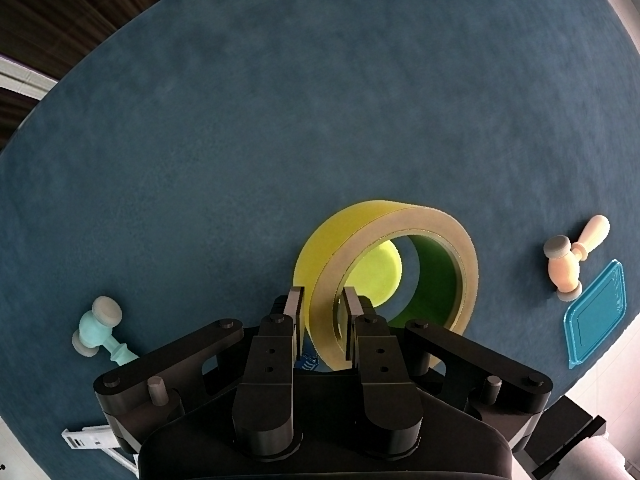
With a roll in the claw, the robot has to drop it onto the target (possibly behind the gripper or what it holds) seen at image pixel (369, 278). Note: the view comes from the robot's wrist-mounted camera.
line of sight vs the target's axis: 18 degrees
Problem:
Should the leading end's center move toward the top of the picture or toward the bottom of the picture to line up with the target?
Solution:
down
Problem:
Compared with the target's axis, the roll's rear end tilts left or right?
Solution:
right
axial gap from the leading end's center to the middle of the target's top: 1.14 cm
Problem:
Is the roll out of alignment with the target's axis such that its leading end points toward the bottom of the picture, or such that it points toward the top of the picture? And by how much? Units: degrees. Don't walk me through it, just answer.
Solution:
up, 5 degrees
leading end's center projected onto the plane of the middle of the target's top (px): (367, 273)
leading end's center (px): (371, 277)
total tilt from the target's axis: 12 degrees
